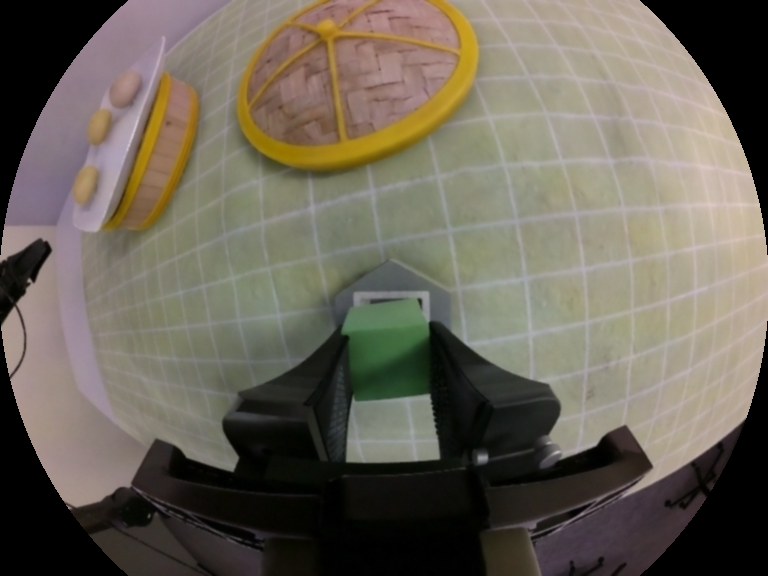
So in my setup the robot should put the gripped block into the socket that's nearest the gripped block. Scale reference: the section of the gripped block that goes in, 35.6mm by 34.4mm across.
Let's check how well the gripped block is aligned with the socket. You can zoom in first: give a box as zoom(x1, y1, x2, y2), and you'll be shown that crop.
zoom(340, 270, 460, 390)
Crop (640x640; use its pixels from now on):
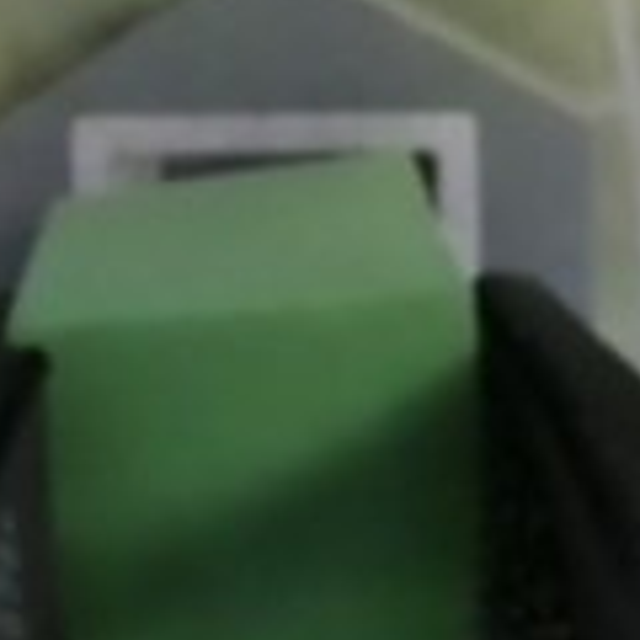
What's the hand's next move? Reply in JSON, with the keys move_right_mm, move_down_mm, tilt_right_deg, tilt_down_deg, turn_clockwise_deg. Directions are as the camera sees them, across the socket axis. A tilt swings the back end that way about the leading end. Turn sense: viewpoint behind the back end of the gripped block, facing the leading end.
{"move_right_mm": -1.1, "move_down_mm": 2.1, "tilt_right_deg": -14, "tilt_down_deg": -7, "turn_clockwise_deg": 5}
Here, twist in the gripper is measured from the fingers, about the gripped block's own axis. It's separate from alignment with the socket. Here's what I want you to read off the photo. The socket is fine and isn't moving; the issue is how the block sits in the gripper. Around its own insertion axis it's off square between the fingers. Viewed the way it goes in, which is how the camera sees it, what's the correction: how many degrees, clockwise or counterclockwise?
7 degrees clockwise
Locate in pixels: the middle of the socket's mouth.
[272, 314]
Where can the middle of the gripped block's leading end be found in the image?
[251, 335]
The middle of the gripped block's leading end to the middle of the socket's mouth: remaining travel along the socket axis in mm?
16.3 mm
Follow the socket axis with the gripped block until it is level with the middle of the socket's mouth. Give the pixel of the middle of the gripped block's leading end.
[283, 296]
